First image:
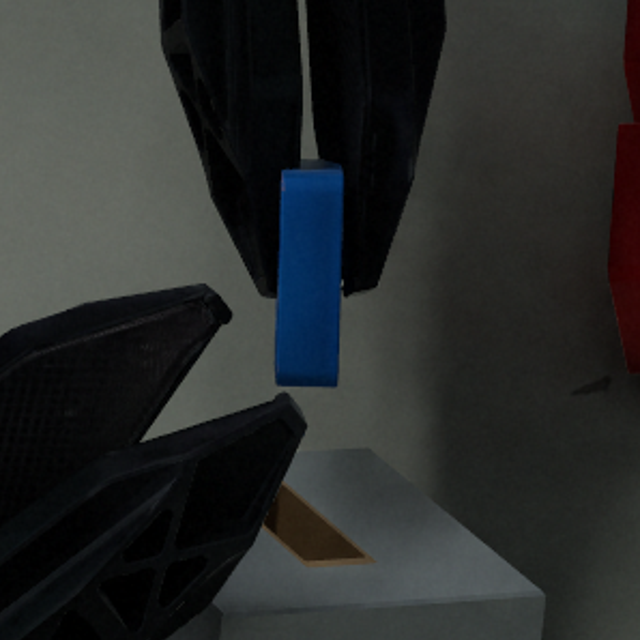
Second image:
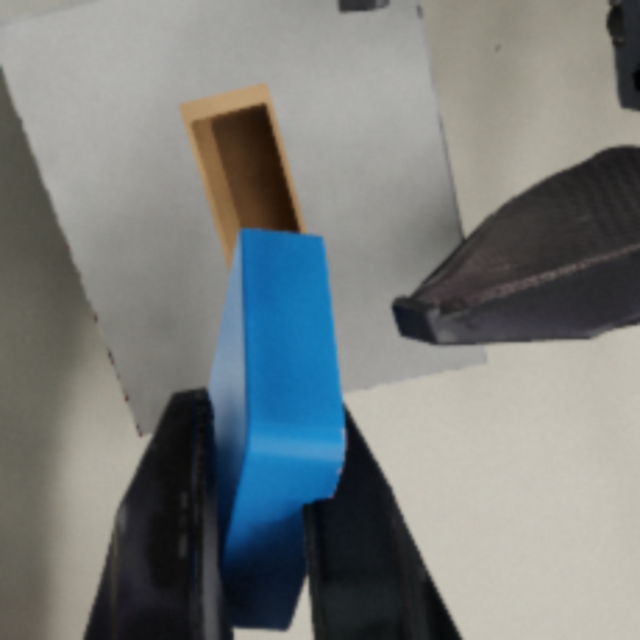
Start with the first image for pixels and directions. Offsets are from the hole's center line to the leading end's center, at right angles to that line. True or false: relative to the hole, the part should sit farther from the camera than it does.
False

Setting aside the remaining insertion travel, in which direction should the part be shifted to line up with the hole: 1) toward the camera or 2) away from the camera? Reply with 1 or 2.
1

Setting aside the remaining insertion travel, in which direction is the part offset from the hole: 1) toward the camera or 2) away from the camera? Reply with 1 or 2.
2

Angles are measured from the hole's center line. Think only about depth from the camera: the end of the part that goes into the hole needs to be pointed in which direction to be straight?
Away from the camera

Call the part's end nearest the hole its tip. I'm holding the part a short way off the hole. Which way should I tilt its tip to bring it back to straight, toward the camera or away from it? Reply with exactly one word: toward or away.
away

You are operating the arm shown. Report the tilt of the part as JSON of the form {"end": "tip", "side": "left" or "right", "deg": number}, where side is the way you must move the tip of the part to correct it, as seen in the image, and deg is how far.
{"end": "tip", "side": "left", "deg": 3}

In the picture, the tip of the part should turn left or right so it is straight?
left

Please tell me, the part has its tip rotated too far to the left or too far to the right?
Too far to the right.
